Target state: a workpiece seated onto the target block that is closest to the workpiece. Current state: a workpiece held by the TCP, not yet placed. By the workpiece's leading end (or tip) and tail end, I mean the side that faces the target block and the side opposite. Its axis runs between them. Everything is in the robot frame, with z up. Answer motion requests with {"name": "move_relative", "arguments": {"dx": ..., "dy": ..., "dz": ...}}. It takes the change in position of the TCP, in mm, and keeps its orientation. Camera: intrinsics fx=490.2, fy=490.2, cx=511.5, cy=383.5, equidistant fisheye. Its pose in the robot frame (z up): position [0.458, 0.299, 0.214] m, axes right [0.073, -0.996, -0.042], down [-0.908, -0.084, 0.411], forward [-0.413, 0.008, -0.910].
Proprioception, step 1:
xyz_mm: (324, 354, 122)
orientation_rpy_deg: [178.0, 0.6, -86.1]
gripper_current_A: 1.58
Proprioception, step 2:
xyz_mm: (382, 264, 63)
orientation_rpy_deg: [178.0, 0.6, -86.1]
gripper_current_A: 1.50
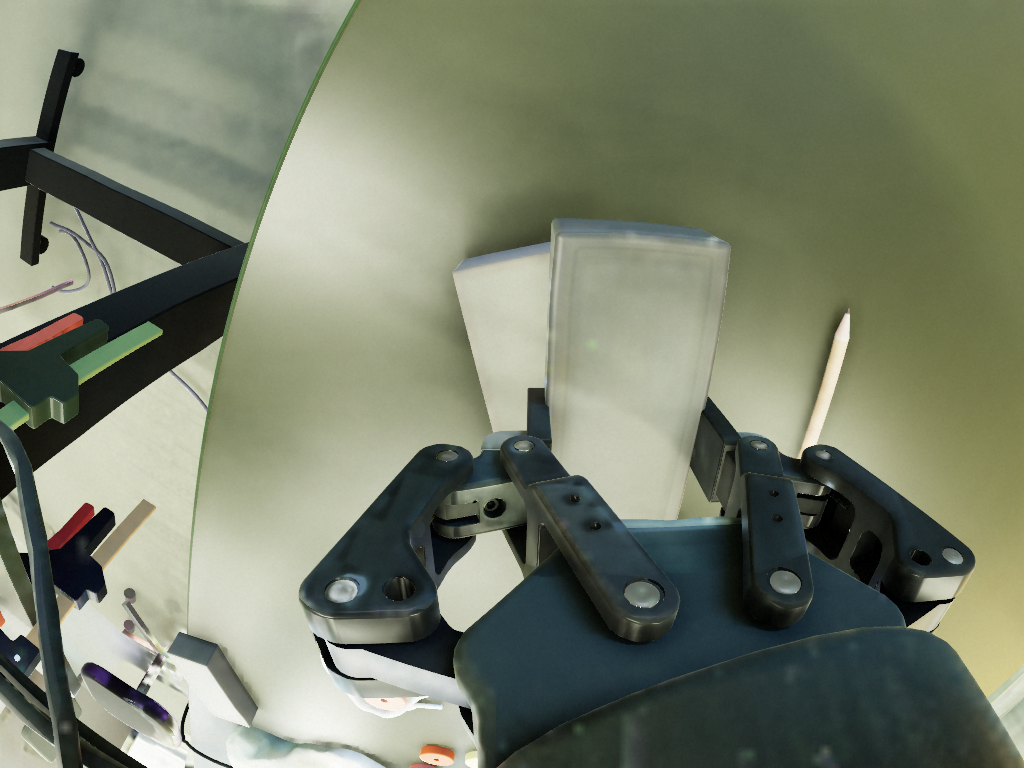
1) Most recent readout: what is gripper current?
1.50 A
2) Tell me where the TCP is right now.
(382, 264, 63)
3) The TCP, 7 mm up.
{"name": "move_relative", "arguments": {"dx": 0, "dy": 0, "dz": 7}}
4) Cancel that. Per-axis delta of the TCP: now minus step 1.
(58, -90, -59)
